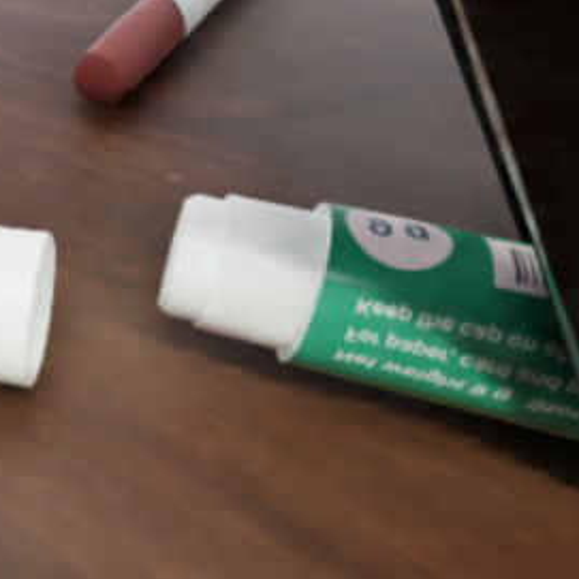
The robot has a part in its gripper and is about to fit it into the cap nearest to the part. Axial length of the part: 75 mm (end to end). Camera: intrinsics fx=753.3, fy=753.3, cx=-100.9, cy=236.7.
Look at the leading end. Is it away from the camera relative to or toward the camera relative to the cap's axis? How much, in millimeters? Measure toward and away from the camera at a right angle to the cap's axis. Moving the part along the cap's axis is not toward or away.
1.5 mm away
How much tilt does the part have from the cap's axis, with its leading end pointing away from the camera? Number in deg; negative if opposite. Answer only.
-2
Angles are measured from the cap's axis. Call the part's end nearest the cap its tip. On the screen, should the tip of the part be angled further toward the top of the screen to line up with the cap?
No
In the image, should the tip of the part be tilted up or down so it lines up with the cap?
down
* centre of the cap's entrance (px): (42, 309)
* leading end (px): (172, 252)
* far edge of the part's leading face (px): (168, 254)
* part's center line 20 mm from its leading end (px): (353, 294)
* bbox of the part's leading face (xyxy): [157, 192, 188, 311]
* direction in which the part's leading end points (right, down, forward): [-0.93, -0.24, 0.29]
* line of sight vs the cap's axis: 83 deg
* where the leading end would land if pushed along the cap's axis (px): (52, 238)
